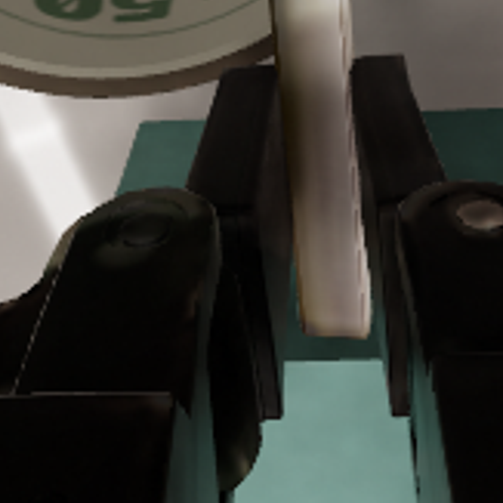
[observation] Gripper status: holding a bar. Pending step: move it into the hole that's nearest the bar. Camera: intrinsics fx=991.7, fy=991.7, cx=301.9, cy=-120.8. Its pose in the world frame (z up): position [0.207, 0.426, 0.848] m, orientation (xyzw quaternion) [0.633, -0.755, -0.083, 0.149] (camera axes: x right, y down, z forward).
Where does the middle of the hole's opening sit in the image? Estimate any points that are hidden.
[334, 305]
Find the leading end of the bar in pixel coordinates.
[336, 324]
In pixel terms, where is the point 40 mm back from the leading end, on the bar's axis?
[314, 59]
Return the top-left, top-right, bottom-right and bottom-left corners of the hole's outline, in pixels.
[298, 290], [371, 288], [372, 321], [296, 323]
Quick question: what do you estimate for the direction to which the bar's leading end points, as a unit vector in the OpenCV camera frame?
[0.08, 0.94, 0.33]
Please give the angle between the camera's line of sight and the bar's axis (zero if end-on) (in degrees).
46.3 degrees
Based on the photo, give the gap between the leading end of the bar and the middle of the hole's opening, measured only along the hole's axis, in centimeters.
0.24 cm
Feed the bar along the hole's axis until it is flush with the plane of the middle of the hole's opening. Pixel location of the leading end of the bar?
[337, 339]
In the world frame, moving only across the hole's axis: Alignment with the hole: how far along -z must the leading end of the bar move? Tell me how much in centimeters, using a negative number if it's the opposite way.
+0.61
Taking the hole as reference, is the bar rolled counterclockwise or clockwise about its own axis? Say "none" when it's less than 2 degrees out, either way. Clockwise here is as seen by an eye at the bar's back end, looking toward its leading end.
clockwise
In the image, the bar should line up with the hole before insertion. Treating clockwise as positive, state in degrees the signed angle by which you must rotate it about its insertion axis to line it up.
-6.5°
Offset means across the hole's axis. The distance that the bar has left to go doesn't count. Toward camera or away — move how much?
6.1 mm away from the camera.
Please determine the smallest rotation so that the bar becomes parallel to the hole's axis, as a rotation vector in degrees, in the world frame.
[0, 1, -1]
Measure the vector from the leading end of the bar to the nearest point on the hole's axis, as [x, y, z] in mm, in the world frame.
[0.0, -0.5, -6.1]
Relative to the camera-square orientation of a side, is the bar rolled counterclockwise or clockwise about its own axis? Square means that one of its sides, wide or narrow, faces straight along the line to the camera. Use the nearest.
clockwise
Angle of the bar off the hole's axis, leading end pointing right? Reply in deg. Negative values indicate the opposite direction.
+0.6
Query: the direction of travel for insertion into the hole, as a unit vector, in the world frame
[-1.00, 0.09, 0.00]
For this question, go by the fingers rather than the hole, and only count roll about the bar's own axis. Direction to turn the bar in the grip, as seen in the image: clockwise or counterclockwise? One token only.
counterclockwise
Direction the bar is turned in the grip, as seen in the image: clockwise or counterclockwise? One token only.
clockwise
